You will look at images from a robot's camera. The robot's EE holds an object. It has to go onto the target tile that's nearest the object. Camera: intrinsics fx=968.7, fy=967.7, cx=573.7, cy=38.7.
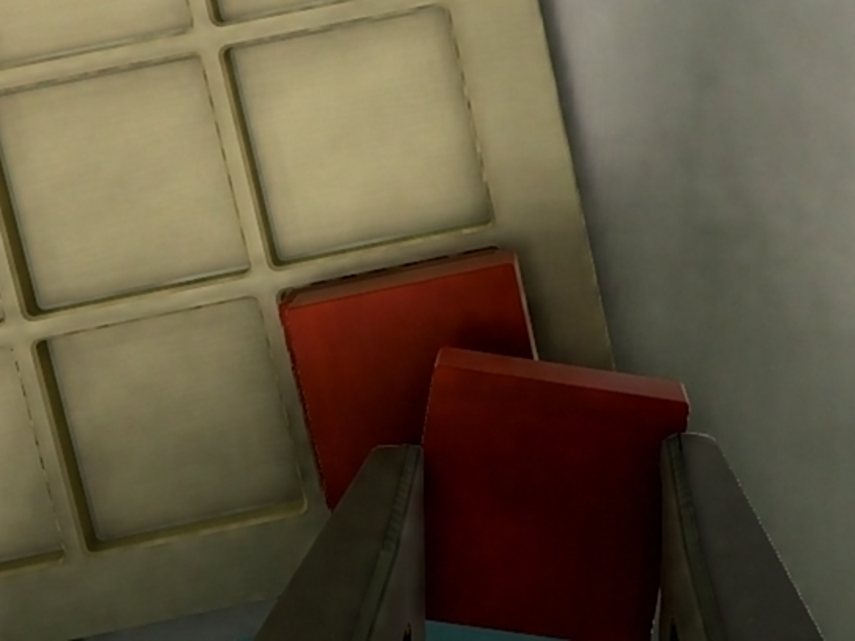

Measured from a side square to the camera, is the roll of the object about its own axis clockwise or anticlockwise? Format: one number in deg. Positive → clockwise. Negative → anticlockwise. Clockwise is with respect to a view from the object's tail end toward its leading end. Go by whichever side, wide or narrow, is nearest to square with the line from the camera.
8
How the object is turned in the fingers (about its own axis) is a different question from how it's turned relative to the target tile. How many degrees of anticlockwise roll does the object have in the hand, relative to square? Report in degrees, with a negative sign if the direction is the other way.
-9
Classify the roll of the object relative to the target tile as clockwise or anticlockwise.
clockwise
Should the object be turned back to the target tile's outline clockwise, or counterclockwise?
counterclockwise
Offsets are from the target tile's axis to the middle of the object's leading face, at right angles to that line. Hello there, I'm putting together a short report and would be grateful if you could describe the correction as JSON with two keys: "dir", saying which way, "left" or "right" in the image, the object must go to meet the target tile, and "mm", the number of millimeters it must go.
{"dir": "left", "mm": 14}
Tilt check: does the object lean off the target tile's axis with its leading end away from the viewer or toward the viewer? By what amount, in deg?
away, 1°
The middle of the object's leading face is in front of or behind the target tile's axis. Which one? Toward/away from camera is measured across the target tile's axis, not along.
behind
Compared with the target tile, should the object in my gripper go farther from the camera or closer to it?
It should go closer to the camera.
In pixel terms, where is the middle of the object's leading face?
(542, 482)
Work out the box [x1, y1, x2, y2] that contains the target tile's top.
[282, 260, 561, 532]
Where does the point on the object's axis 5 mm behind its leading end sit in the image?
(542, 508)
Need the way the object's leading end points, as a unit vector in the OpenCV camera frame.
[-0.02, -0.04, 1.00]
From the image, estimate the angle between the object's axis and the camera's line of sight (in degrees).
27°
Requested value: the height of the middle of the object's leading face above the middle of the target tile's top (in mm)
6 mm
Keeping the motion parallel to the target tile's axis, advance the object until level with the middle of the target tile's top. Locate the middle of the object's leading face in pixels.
(542, 451)
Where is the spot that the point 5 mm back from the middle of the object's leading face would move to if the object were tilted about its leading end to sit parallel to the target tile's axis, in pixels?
(542, 509)
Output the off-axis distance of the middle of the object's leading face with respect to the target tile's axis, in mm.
14 mm
